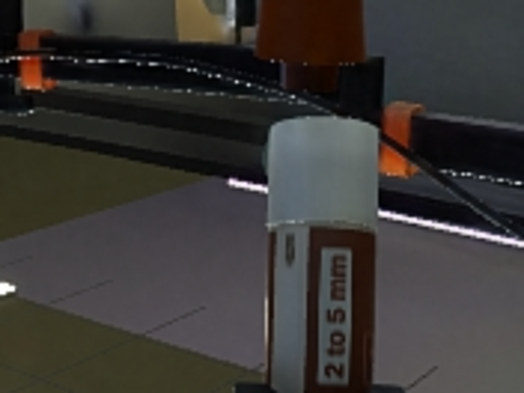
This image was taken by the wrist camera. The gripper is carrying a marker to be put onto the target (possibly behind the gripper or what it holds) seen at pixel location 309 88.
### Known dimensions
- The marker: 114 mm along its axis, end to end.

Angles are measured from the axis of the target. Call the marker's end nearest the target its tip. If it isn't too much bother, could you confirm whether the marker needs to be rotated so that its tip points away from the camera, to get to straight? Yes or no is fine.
No

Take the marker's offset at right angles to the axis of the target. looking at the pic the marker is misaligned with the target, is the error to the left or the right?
to the right

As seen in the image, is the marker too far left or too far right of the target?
Too far right

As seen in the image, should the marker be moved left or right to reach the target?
Left
